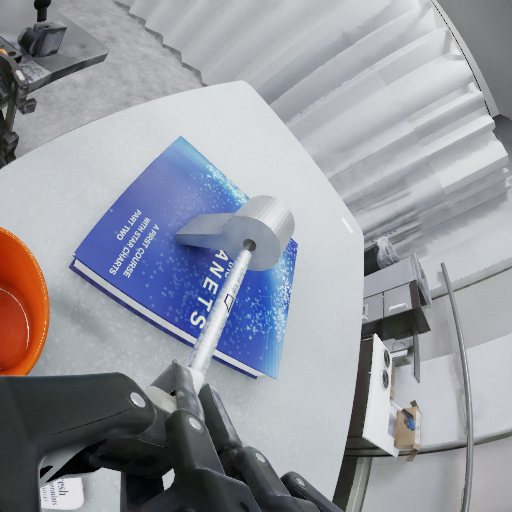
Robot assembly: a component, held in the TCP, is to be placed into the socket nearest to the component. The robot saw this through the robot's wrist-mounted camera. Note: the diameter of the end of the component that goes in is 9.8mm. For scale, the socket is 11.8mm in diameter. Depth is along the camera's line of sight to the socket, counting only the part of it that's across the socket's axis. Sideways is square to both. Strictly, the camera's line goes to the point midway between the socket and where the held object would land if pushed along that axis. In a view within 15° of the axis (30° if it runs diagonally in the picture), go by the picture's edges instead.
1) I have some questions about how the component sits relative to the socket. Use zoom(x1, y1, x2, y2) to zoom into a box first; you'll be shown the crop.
zoom(200, 210, 300, 310)
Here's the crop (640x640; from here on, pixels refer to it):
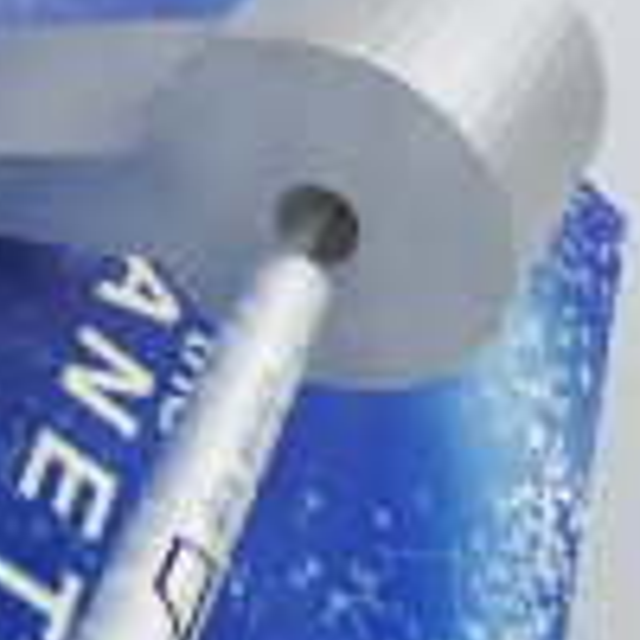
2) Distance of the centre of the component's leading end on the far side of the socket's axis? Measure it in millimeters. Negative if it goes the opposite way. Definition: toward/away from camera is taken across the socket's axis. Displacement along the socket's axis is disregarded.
-11
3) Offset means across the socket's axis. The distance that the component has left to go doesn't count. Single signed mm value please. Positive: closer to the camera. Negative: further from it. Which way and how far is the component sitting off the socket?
11
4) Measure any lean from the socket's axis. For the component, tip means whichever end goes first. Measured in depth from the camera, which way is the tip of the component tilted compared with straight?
Away from the camera
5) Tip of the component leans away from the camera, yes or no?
Yes
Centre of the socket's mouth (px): [317, 225]
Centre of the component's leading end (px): [288, 287]
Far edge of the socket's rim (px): [296, 253]
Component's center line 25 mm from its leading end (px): [228, 423]
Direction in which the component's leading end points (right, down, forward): [0.20, -0.54, 0.82]
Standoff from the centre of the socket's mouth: 24 mm
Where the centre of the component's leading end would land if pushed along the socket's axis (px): [368, 178]
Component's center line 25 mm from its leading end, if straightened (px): [187, 425]
